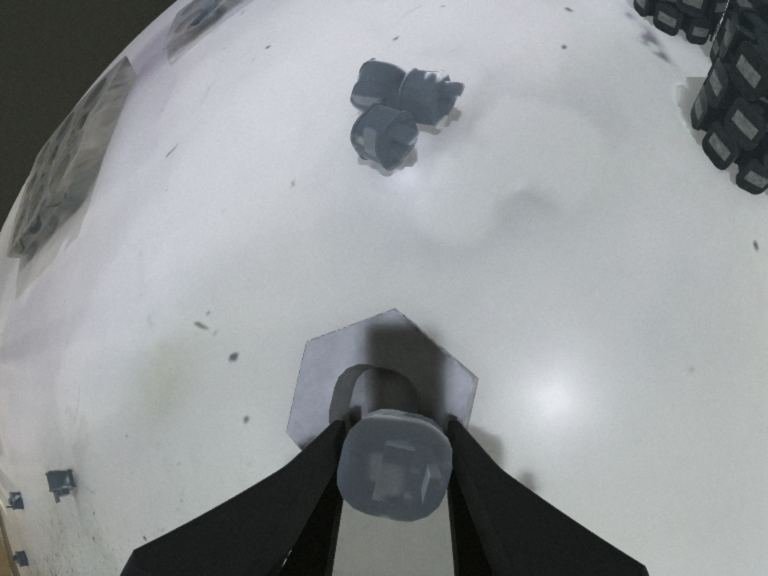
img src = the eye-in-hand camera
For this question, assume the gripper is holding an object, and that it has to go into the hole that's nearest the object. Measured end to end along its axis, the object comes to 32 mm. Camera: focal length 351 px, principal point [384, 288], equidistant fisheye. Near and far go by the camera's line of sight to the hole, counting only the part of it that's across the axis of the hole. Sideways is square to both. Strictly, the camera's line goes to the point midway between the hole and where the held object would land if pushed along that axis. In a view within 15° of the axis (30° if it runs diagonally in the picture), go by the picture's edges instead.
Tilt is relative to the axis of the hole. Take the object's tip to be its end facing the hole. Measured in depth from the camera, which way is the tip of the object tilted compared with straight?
Away from the camera

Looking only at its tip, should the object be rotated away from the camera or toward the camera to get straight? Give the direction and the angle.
Toward the camera, 11.9°

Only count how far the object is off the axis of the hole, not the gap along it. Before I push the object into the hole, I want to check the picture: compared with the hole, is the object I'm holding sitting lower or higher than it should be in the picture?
lower

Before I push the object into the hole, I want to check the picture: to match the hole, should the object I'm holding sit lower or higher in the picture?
higher

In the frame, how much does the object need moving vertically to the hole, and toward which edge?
18.4 mm, toward the top edge

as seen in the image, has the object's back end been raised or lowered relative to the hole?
it's been lowered.

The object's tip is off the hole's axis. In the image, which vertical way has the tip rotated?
Up

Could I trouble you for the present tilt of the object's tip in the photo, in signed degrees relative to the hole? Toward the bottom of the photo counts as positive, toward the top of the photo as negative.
-6.4°

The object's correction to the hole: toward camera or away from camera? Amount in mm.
Away from camera, 4.9 mm.
